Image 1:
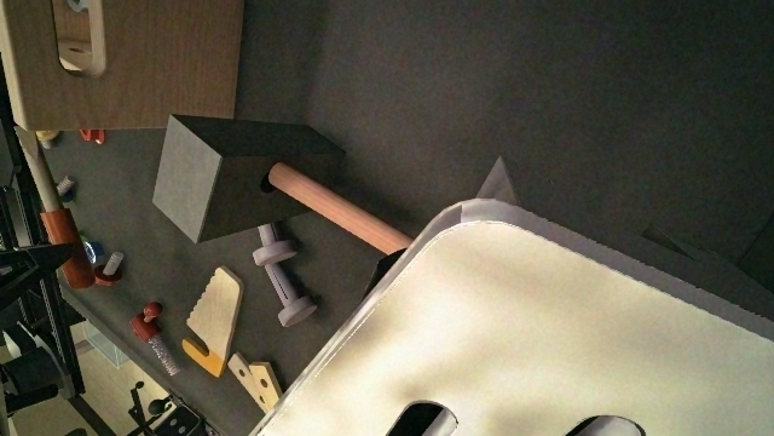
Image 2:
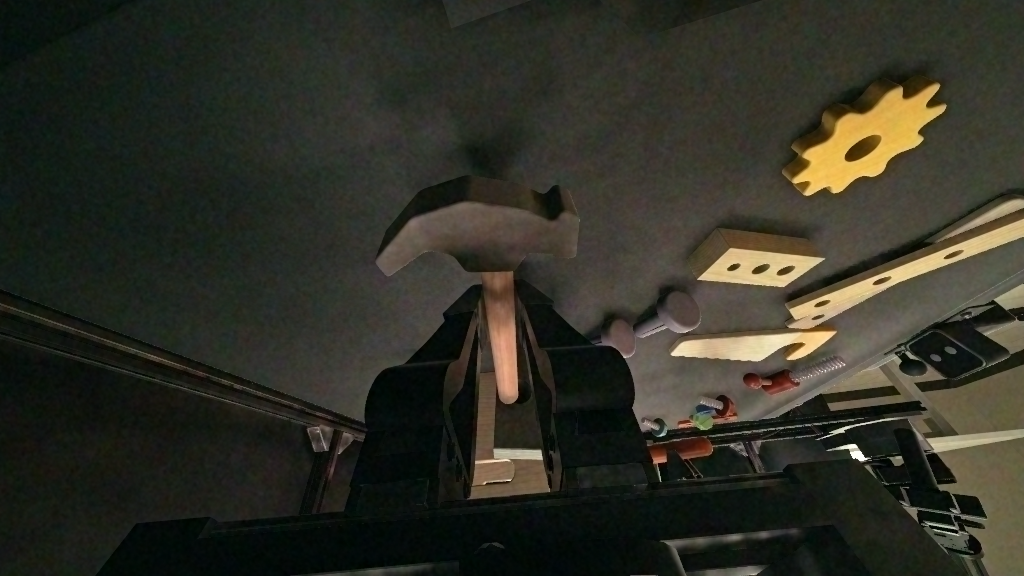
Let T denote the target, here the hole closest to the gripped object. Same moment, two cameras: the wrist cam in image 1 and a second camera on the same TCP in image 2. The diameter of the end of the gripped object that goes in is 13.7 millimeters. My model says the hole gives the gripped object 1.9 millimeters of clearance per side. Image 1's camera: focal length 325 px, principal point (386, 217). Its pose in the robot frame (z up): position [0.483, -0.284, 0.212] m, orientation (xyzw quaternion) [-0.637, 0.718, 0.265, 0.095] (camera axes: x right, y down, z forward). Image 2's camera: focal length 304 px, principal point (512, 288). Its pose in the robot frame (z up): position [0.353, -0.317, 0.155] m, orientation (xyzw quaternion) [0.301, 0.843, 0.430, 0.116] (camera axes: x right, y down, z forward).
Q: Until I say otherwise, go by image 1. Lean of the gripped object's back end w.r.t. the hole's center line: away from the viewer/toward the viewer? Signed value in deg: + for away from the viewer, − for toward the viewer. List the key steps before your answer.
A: If it were straight, the gripped object would be seen about 55° from end-on
It's seen about 59° from end-on
Its back end leans 59 - 55 = 4° away from the viewer, so its leading end points toward the viewer
=> 4
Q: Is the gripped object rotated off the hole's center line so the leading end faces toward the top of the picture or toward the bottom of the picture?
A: down
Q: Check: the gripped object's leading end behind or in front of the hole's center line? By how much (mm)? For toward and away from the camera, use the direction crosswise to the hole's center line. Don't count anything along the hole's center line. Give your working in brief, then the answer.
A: Image 1: leading end at (276, 172), hole at (273, 180)
Image 2: leading end at (508, 395), hole at (519, 391)
Let g be the gap along the axis, d the offset away from image 1's camera, and s the offset downward in image 1
s ≈ -4.5 mm
In image 1 it looks -1.7 mm out along the axis: 0.83 g + 0.56 d + 0.01 s = -1.7
In image 2 it looks -3.9 mm out along the axis: 0.32 g + 0.88 d - 0.36 s = -3.9
Solving: g = 3.0 mm, d = -7.4 mm
=> in front, 7.4 mm
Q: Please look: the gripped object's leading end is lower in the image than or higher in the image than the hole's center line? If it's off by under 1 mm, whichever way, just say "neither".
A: higher
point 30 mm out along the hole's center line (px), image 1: (311, 210)
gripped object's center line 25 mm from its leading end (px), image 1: (313, 194)
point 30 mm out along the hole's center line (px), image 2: (521, 375)
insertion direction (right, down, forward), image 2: [-0.04, 0.61, 0.80]
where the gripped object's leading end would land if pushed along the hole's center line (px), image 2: (508, 396)
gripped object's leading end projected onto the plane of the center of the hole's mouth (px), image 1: (272, 169)
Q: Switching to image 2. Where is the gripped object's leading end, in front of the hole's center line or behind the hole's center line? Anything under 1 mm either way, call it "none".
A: in front
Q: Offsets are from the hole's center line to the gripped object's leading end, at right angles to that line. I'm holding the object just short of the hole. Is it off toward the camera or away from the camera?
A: It's off toward the camera.
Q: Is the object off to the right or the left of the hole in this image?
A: The left
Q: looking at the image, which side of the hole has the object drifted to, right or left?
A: left
